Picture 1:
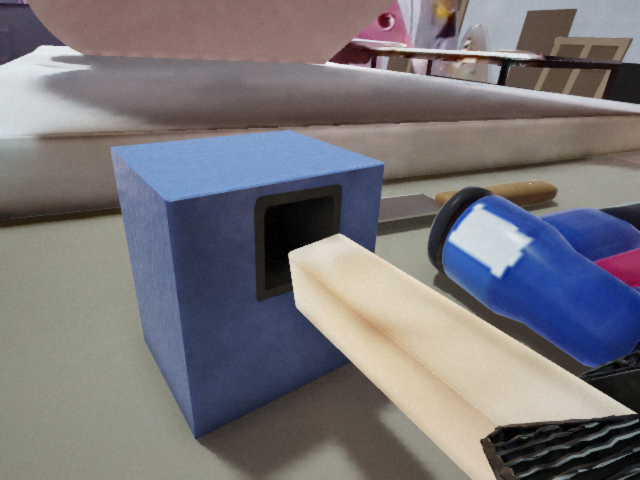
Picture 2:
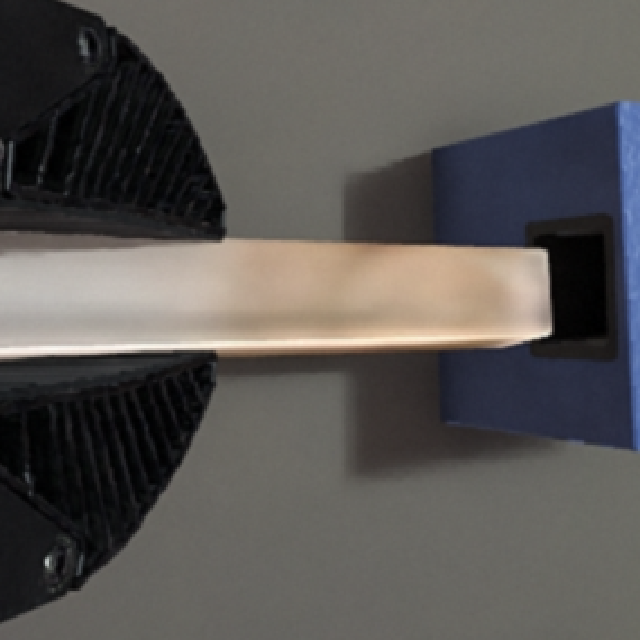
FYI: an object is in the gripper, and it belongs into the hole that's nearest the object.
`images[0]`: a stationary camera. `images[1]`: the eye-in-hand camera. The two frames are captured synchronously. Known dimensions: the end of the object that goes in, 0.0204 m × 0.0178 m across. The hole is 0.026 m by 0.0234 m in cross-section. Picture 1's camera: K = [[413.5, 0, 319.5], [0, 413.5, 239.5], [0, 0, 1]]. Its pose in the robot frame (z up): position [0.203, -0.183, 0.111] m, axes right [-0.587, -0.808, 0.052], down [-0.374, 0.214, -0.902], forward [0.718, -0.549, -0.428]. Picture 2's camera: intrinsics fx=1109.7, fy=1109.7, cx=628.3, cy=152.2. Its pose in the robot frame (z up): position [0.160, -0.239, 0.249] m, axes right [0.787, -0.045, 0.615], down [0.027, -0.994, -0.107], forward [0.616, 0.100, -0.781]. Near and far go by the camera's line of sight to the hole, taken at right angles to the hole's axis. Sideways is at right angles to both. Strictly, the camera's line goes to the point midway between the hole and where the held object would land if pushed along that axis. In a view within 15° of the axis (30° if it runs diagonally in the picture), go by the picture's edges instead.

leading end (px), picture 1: (317, 269)
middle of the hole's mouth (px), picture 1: (300, 242)
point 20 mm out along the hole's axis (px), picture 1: (343, 271)
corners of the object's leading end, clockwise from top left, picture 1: (286, 251), (339, 229), (343, 284), (294, 308)
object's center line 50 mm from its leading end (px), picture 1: (452, 380)
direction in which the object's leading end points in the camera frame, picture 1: [-0.54, -0.39, 0.75]
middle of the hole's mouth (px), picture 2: (569, 288)
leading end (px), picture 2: (526, 298)
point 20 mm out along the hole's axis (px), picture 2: (485, 293)
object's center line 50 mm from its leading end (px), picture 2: (292, 298)
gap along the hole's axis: 6.3 mm
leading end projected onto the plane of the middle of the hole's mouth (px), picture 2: (552, 297)
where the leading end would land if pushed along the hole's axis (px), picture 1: (304, 260)

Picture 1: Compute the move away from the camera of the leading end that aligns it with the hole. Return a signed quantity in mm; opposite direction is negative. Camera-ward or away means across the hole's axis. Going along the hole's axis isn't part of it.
-5.7

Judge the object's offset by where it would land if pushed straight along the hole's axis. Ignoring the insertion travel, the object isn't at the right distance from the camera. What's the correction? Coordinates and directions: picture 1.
Bring it closer to the camera.

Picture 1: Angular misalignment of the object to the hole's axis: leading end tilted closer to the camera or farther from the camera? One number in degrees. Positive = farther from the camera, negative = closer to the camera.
2.3

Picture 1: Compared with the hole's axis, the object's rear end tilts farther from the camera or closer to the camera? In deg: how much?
closer, 2.3 degrees

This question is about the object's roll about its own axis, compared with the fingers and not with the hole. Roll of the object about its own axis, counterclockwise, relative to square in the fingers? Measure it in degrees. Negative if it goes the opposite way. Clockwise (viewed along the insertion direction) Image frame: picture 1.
9.8

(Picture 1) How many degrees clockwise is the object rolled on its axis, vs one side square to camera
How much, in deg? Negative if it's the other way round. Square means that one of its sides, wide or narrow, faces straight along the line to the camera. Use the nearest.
35.3

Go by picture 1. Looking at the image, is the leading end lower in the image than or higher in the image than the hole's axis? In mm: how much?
lower, 3.6 mm

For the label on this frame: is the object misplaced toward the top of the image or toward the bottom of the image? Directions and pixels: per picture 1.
Bottom

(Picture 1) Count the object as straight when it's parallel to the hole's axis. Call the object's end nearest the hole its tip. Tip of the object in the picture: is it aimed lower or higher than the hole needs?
higher

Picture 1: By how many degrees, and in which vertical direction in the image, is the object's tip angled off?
2.3° up

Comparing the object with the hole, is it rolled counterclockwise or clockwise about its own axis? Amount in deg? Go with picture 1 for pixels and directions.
counterclockwise, 8.7 degrees
